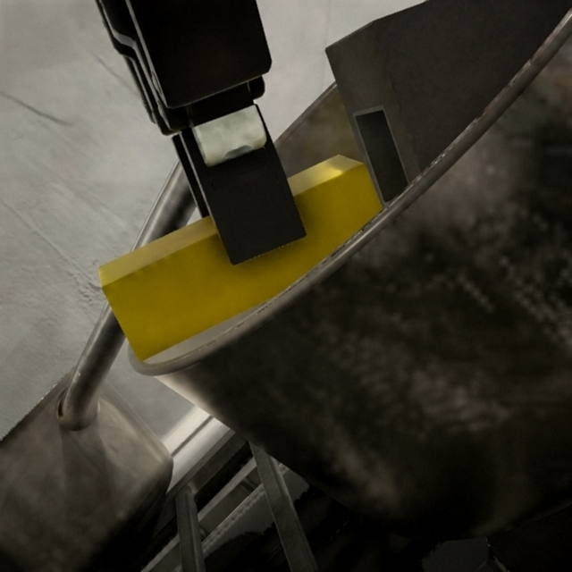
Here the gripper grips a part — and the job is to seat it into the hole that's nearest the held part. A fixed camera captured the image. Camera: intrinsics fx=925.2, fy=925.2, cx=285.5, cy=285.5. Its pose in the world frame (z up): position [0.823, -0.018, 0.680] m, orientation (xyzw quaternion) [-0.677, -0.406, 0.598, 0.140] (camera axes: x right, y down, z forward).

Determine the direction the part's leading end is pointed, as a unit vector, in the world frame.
[-0.31, 0.88, -0.36]
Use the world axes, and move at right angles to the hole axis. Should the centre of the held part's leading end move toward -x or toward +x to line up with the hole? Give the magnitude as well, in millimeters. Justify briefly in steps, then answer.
Move toward the bottom of the picture ≈ -8.1 mm, along [0.27, -0.35, -0.90]
Move further from the camera ≈ 1.4 mm, along [-0.91, -0.39, -0.12]
x: -8.1 × 0.27 + 1.4 × -0.91 = -3.5 mm
Final answer: 3.5 mm -x
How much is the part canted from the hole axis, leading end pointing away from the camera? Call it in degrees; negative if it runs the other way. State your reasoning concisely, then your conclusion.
If it were straight, the part would be seen about 76° from end-on
It's seen about 77° from end-on
Its tail end leans 77 - 76 = 1° further from the camera, so its leading end points nearer to the camera
Final answer: -1
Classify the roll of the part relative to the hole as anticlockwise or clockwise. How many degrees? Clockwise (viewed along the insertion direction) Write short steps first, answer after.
Across its leading end, its midline runs from (351,158) to (380,231)
Matched to the hole, that would run from (350,157) to (382,232)
So it's rolled about 7° clockwise
Final answer: 7° clockwise
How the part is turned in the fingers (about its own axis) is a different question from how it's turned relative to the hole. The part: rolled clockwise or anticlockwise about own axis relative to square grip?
clockwise
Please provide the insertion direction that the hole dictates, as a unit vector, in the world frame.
[-0.31, 0.85, -0.42]
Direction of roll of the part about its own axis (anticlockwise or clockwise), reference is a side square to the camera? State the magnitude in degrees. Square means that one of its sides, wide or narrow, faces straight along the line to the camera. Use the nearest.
15° clockwise
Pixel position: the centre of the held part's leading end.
(366,195)
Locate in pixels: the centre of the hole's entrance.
(383,159)
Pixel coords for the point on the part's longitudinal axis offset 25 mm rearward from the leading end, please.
(290,231)
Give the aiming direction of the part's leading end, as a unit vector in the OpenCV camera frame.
[0.89, -0.43, 0.11]
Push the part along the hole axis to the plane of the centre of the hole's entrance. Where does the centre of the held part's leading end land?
(394,184)
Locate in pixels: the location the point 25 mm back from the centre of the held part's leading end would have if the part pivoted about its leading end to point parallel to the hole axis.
(288,225)
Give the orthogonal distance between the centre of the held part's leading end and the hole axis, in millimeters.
8.2
